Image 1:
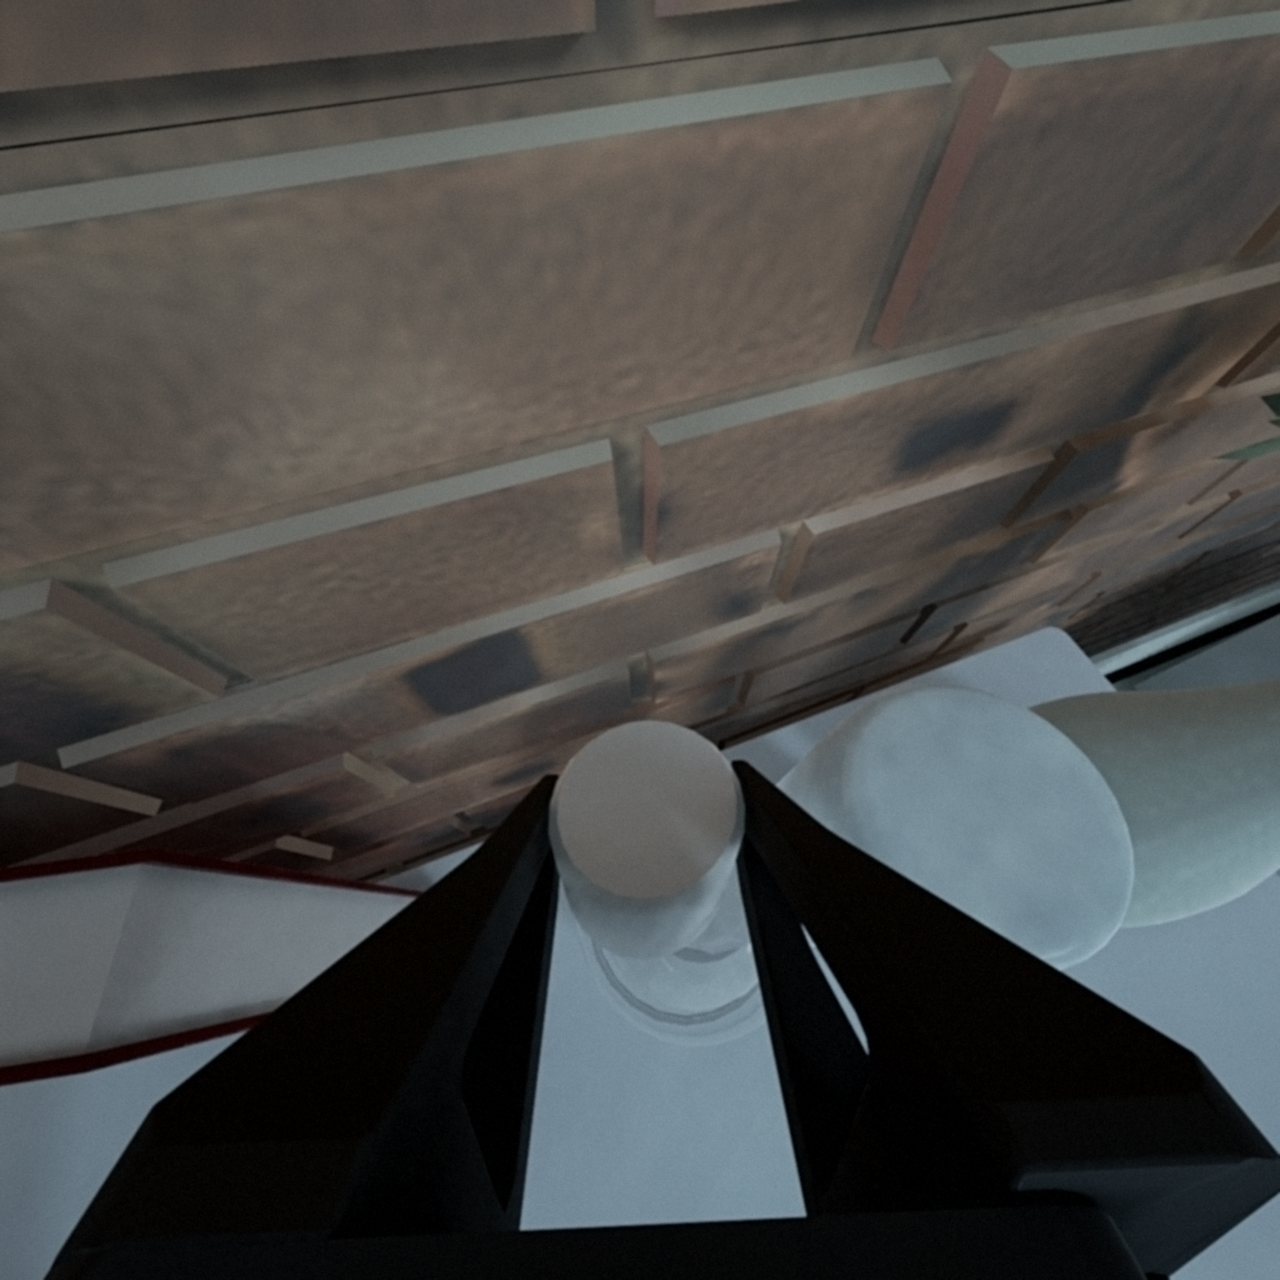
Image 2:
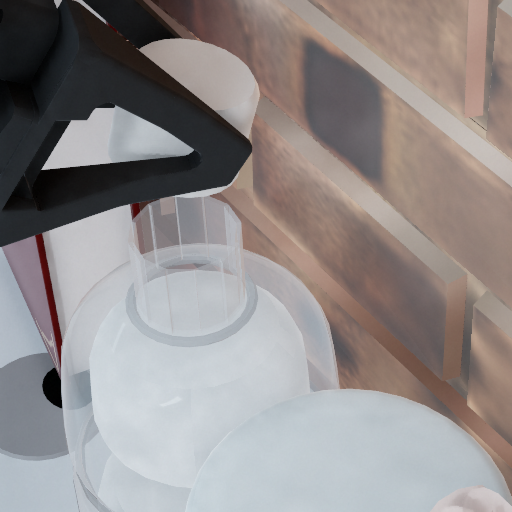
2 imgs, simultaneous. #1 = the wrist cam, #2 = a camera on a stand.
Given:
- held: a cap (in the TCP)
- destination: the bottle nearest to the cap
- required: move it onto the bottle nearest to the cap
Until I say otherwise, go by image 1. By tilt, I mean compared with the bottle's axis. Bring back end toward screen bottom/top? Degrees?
Toward screen bottom, 14°
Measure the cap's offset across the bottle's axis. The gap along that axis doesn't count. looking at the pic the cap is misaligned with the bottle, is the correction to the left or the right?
to the right
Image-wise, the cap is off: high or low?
High
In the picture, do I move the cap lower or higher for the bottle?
Move it lower in the picture.
